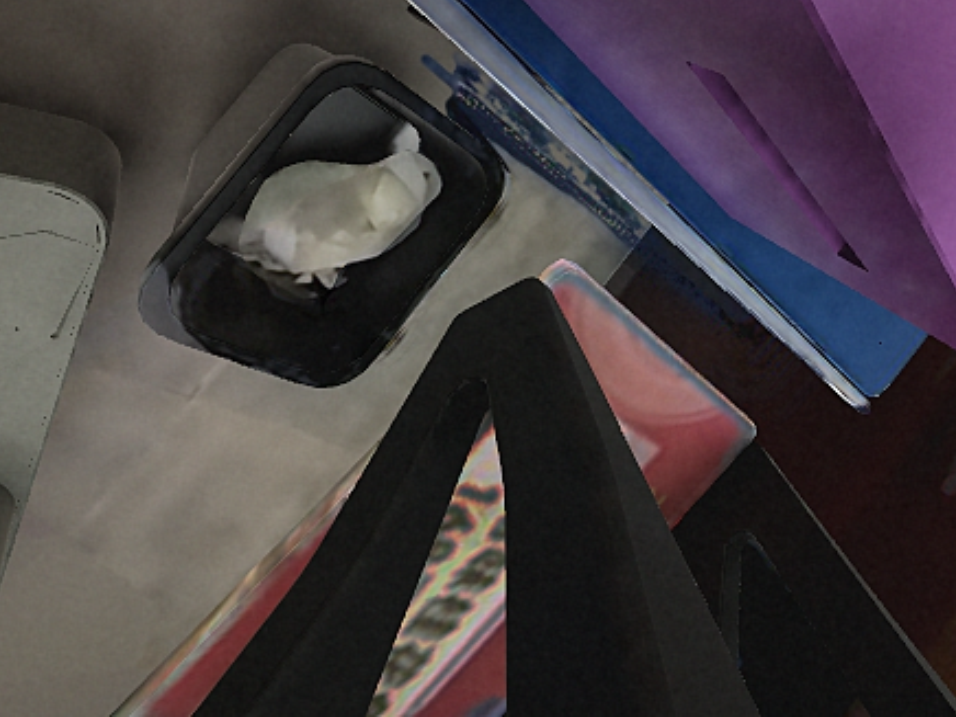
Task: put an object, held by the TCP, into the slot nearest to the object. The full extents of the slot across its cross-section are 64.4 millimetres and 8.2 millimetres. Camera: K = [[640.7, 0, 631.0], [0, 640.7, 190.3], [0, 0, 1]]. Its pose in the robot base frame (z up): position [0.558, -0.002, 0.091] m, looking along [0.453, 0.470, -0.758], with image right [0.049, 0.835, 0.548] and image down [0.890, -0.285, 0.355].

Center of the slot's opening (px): (792, 184)
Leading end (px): (677, 355)
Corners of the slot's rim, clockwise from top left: (684, 60), (722, 73), (870, 273), (837, 255)
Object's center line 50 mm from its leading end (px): (457, 590)
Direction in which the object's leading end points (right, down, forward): [0.70, -0.71, 0.08]
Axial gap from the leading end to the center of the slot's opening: 34.6 mm
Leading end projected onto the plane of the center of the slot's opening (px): (803, 188)

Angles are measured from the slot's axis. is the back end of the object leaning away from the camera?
no

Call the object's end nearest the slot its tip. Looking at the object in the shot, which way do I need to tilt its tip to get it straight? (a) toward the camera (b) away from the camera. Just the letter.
a

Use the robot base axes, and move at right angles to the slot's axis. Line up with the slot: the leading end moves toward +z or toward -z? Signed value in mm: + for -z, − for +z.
3.1

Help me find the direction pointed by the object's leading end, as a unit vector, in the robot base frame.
[-0.56, 0.82, 0.07]

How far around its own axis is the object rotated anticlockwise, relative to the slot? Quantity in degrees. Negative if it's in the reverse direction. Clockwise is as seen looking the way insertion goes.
5

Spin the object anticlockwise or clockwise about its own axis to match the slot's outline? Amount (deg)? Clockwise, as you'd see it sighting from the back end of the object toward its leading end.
Clockwise, 5 degrees

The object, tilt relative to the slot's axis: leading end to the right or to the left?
Right

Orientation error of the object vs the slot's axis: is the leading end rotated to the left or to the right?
Right

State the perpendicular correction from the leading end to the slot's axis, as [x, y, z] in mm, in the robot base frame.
[0.7, 0.6, -3.1]

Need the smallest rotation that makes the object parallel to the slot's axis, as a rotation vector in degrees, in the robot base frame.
[-3, -2, 5]
